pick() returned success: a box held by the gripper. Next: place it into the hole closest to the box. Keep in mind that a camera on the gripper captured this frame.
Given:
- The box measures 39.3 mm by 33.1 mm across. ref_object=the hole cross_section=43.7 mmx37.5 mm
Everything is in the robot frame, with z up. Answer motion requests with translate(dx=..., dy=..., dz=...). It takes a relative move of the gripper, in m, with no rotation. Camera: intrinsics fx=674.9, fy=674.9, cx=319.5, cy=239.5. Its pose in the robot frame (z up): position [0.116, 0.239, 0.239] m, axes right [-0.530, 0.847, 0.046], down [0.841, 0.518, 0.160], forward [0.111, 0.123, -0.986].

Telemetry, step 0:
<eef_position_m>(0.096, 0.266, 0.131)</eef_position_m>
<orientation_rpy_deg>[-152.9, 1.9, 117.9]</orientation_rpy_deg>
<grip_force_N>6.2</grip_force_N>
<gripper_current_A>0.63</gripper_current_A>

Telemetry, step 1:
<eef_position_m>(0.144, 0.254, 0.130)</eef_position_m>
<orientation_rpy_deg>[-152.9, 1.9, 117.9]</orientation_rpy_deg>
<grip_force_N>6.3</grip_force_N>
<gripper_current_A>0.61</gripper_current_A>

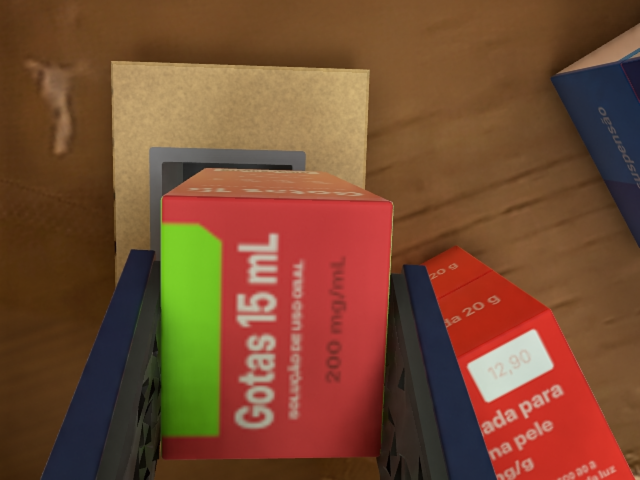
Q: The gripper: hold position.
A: translate(dx=0.000, dy=0.000, dz=0.000)
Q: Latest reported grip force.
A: 6.3 N
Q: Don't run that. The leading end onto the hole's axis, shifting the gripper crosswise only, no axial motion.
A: translate(dx=0.007, dy=-0.009, dz=0.000)
